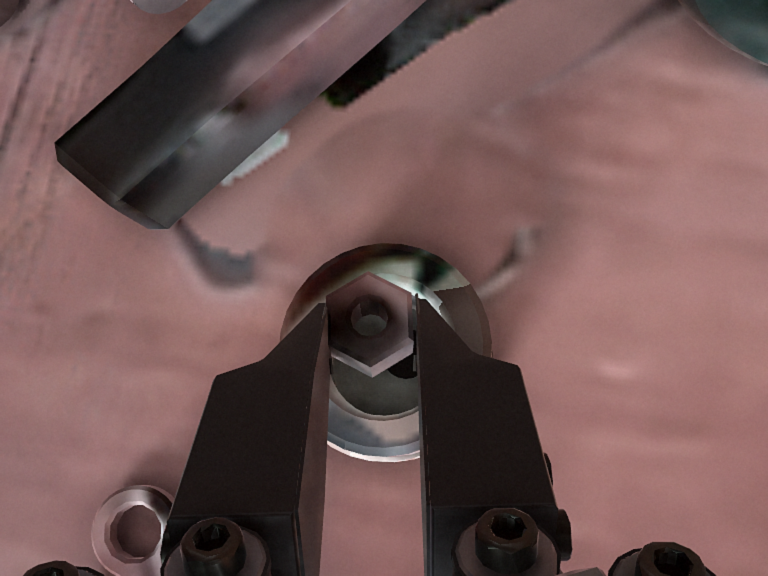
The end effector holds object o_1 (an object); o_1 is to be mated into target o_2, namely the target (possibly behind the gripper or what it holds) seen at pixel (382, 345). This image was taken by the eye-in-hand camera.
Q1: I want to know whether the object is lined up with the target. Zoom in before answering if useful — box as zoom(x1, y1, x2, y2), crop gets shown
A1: zoom(210, 200, 490, 480)
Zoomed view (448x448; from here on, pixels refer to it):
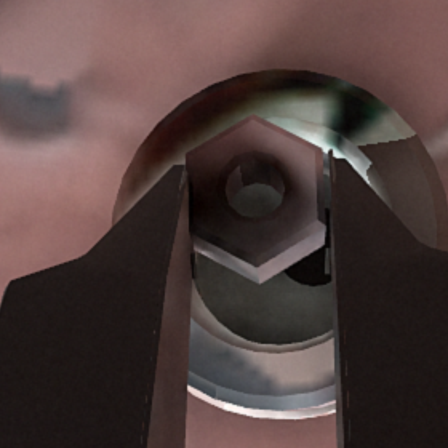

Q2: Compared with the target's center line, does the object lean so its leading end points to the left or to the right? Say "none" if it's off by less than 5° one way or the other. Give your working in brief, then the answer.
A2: Leading end at x=257, y=211
10 mm back along its center line: x=254, y=187
If it were straight, that would be at x=242, y=196
The difference has a component of 12.1 px to the right
At about 9.94 px/mm, that's 12.1 / 9.94 = 1.2 mm
Its rear end leans asin(1.2 / 10) = 7° that way, so its leading end points to the left
Answer: left

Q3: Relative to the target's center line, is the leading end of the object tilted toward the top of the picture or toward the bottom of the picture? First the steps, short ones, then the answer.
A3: Leading end at x=257, y=211
10 mm back along its center line: x=254, y=187
If it were straight, that would be at x=242, y=196
The difference has a component of 8.8 px toward the top of the picture
At about 9.92 px/mm, that's 8.8 / 9.92 = 0.9 mm
Its rear end leans asin(0.9 / 10) = 5° that way, so its leading end points toward the bottom of the picture
Answer: down

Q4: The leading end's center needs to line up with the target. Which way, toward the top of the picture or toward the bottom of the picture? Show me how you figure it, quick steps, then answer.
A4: Leading end at x=257, y=211, target at x=276, y=233
Gap along the axis ≈ 3.5 mm
Pushed straight in, it lands at x=262, y=217
Its miss has a component of 16.4 px toward the top of the picture
Scale that way ≈ 9.06 px/mm
Offset = 16.4 / 9.06 = 1.8 mm
Answer: down
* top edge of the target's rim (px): x=276, y=119
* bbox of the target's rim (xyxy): [163, 120, 392, 350]
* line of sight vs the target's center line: 12°
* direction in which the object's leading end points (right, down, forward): [0.02, 0.30, 0.95]
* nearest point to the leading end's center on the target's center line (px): x=271, y=228
